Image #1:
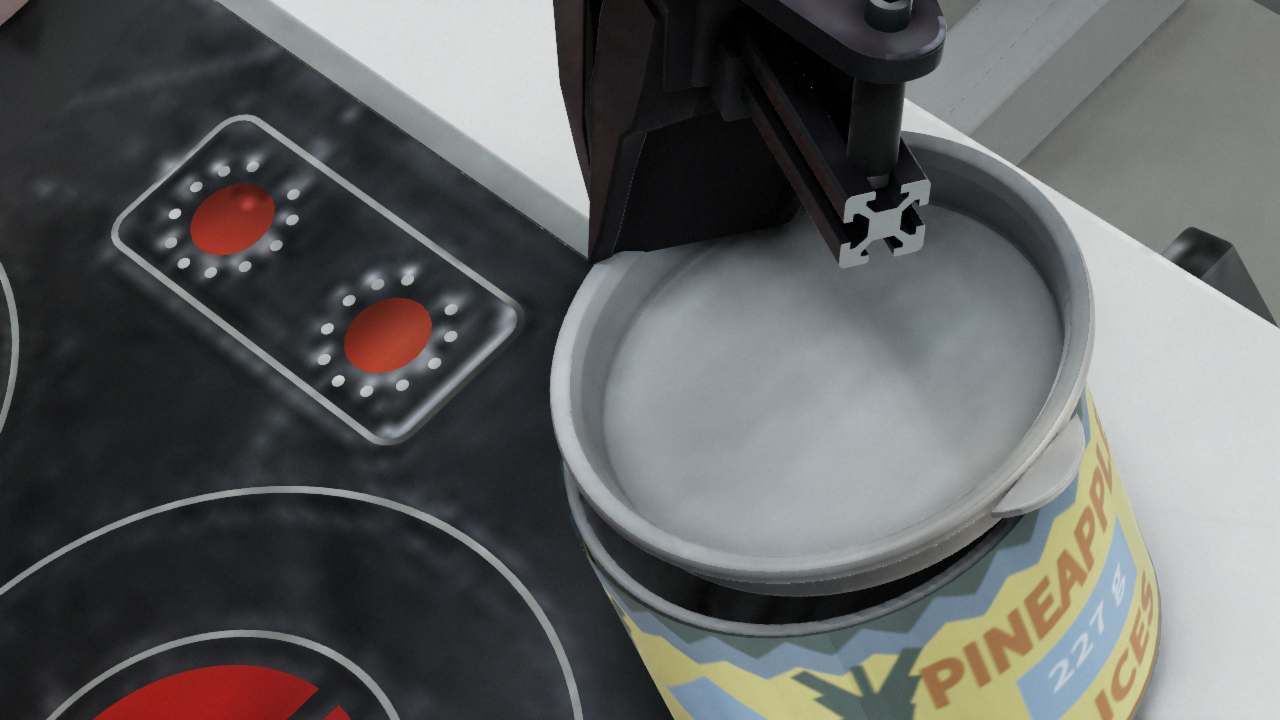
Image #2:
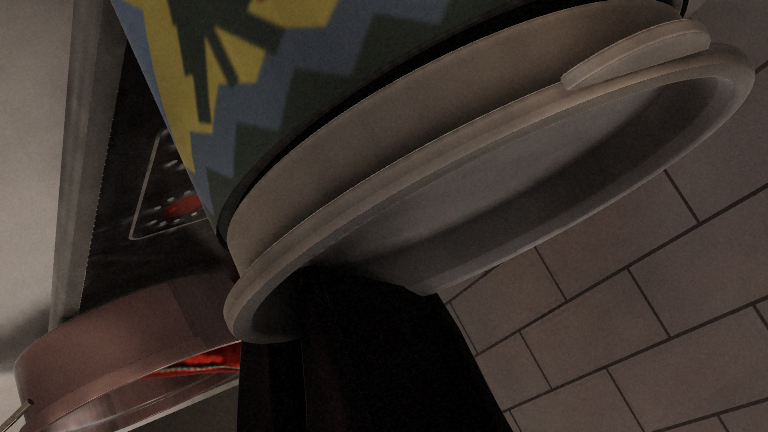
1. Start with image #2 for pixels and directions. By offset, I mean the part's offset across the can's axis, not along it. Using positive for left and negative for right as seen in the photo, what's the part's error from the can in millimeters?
+0.8 mm
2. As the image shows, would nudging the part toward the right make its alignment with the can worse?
No
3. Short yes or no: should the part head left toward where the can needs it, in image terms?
No
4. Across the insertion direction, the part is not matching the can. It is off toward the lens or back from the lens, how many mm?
Toward the lens, 3.5 mm.
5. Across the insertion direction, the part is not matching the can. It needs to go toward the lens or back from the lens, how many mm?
Back from the lens, 3.5 mm.
